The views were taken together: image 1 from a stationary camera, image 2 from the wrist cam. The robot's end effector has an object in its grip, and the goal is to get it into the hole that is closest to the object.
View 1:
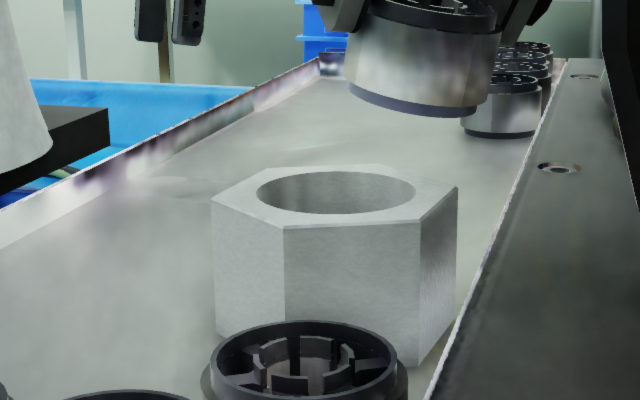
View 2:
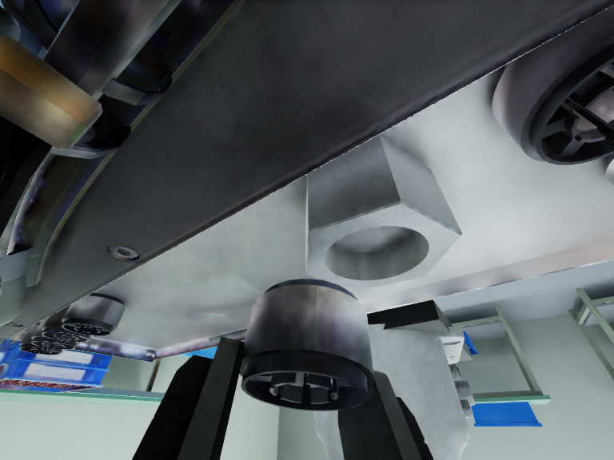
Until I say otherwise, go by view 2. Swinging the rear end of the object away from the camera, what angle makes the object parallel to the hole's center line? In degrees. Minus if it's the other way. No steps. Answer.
11

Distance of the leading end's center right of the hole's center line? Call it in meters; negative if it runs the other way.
-0.024

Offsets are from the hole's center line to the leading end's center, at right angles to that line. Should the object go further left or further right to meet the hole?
right

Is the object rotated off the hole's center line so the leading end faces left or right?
right

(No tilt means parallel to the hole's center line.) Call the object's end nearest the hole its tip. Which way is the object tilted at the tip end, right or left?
Right
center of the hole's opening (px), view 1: (335, 191)
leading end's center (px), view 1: (411, 97)
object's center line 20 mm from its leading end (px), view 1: (427, 16)
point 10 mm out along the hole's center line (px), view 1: (335, 149)
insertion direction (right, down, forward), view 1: [0.01, 0.96, 0.28]
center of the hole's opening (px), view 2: (375, 257)
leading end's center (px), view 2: (310, 308)
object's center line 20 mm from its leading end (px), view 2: (305, 376)
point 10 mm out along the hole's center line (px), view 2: (380, 282)
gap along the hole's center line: 0.019 m
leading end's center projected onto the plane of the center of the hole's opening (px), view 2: (309, 258)
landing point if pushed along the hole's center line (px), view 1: (410, 173)

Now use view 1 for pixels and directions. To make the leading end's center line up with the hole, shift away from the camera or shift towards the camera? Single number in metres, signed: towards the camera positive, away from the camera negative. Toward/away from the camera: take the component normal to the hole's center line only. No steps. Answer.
0.016

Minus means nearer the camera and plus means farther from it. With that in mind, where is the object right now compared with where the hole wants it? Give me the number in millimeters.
+16 mm
